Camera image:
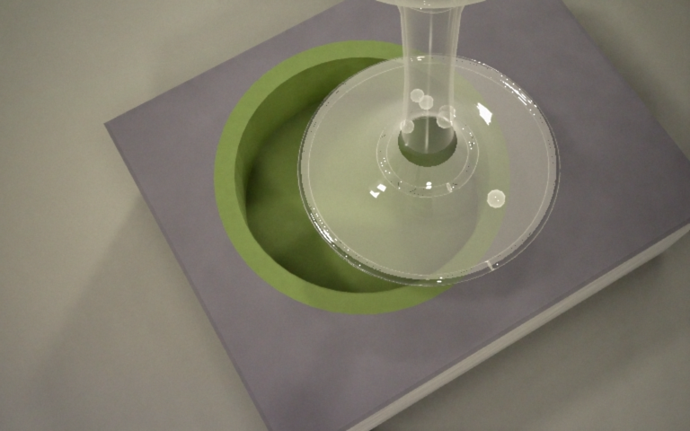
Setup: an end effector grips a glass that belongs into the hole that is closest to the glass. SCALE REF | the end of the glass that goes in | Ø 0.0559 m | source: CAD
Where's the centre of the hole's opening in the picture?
(361, 169)
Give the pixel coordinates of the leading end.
(427, 165)
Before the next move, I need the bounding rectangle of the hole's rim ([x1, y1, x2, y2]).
[234, 57, 488, 292]
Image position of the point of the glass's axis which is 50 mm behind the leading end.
(428, 23)
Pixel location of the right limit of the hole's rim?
(489, 181)
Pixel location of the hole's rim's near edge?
(347, 292)
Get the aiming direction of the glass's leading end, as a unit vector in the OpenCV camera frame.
[0.09, 0.40, 0.91]
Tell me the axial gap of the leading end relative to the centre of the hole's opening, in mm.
4.7 mm
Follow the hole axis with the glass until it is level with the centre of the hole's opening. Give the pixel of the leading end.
(426, 174)
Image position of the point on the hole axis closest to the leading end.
(361, 160)
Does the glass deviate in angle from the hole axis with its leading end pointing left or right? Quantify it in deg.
right, 4.7°
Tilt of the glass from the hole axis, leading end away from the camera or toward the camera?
toward
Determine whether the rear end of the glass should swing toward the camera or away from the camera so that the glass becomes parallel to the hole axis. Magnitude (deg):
toward, 4.0°
